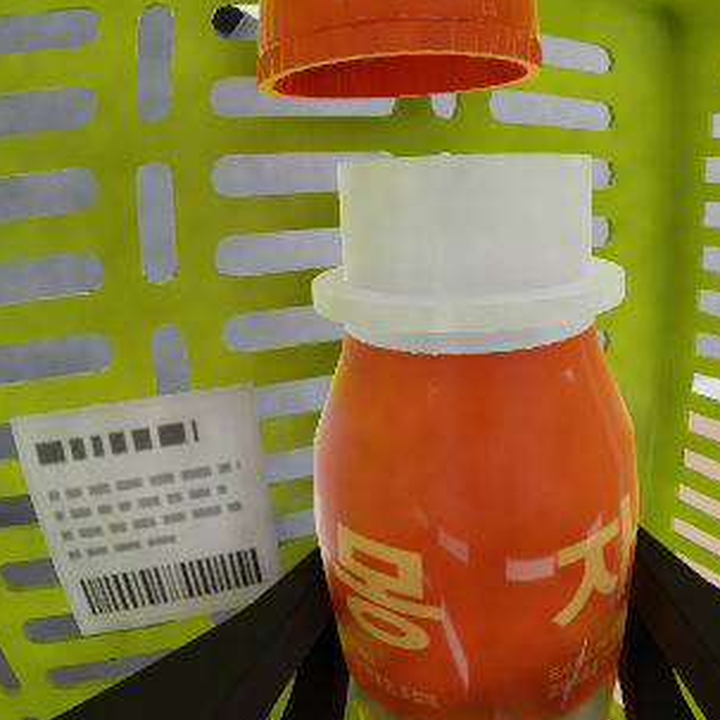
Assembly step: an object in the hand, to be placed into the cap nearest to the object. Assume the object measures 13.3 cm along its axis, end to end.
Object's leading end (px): (464, 157)
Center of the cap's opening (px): (400, 79)
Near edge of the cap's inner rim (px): (391, 55)
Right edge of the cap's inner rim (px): (528, 74)
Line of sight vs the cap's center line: 81°
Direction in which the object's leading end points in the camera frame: [-0.03, -0.97, -0.25]
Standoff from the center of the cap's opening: 11.7 mm
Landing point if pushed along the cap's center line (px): (460, 73)
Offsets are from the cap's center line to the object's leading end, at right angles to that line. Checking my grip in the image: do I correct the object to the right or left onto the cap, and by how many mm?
Left, 8.3 mm
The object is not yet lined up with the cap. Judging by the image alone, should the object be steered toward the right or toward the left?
Toward the left
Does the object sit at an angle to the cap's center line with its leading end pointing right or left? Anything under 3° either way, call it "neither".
neither
